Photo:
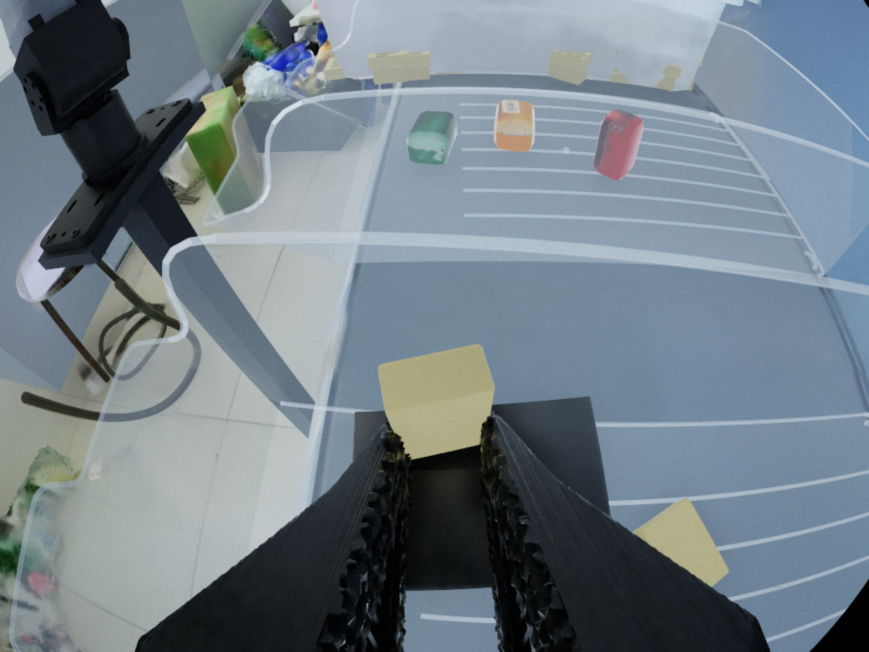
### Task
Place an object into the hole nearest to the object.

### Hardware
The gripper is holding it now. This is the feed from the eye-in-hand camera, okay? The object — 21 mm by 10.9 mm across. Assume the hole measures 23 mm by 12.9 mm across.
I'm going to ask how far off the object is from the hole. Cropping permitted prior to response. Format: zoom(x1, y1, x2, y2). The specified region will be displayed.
zoom(350, 300, 530, 480)
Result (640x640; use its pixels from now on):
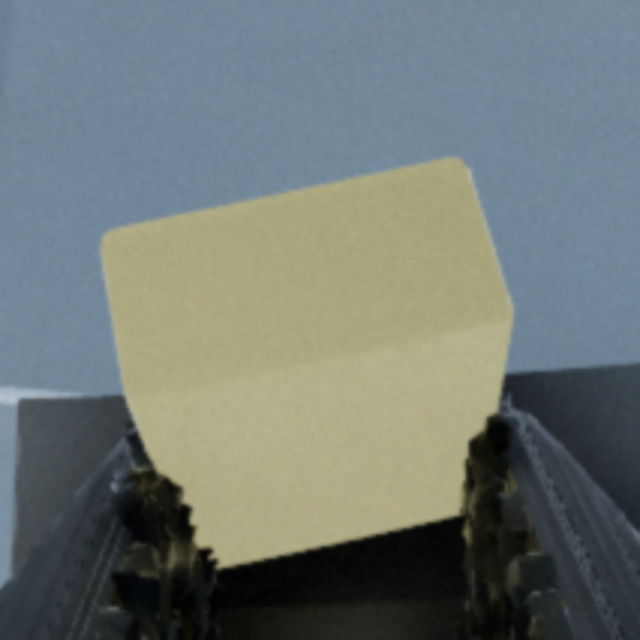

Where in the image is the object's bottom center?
(324, 476)

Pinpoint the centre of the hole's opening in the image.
(340, 519)

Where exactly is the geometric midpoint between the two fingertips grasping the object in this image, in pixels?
(331, 480)

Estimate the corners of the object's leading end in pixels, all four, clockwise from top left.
(168, 437), (446, 377), (485, 513), (195, 577)

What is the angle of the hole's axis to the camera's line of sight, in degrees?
17°

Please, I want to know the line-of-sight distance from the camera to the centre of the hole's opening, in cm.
11.4 cm

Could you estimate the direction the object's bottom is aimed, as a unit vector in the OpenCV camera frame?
[0.05, 0.56, 0.83]

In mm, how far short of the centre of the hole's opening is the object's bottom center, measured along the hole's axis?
4.6 mm

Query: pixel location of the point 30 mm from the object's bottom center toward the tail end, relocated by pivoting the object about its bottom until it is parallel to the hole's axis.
(294, 297)

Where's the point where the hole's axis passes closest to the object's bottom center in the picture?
(337, 500)

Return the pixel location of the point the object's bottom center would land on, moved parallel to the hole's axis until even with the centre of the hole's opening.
(327, 495)

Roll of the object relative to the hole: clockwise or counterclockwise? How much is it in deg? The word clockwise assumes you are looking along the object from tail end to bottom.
counterclockwise, 10°

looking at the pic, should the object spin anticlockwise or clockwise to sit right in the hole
clockwise

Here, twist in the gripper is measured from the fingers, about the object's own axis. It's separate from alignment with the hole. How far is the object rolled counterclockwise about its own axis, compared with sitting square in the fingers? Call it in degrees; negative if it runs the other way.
11

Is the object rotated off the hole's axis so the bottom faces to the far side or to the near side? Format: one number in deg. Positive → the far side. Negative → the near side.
-1

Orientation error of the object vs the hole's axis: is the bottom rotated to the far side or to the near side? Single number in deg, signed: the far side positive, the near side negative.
-1

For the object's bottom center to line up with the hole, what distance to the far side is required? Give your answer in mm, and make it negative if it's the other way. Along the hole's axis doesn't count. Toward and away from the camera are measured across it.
-2.0

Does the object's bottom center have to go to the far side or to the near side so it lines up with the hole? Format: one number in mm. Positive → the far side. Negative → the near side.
-2.0

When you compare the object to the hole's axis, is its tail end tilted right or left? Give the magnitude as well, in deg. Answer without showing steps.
right, 1°
